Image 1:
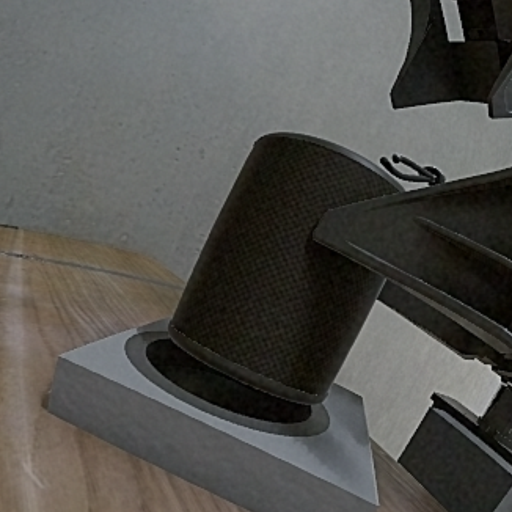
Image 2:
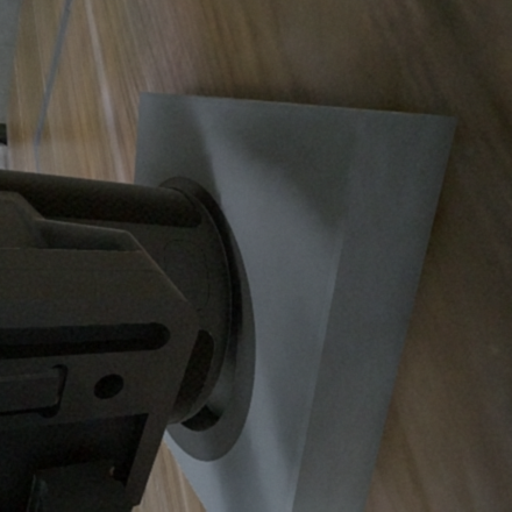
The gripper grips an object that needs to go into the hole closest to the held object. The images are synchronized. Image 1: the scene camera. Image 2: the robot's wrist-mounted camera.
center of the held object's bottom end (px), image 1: [244, 366]
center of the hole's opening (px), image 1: [231, 375]
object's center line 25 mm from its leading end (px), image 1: [267, 318]
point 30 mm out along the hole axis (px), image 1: [256, 316]
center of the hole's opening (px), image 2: [177, 313]
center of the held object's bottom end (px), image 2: [171, 302]
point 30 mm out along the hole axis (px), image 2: [99, 321]
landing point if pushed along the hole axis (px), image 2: [183, 301]
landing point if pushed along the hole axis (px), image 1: [241, 375]
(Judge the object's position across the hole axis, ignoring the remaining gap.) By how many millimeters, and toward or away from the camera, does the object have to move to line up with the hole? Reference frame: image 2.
6.0 mm away from the camera.
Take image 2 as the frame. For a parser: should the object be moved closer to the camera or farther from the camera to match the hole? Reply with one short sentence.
It should be moved farther from the camera.
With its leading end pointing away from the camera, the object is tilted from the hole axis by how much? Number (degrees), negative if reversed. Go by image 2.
4
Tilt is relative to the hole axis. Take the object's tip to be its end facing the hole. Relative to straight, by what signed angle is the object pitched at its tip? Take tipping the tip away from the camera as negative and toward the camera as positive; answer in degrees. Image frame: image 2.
-4°
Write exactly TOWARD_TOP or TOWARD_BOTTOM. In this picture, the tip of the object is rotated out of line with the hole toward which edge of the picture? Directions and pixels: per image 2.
TOWARD_BOTTOM
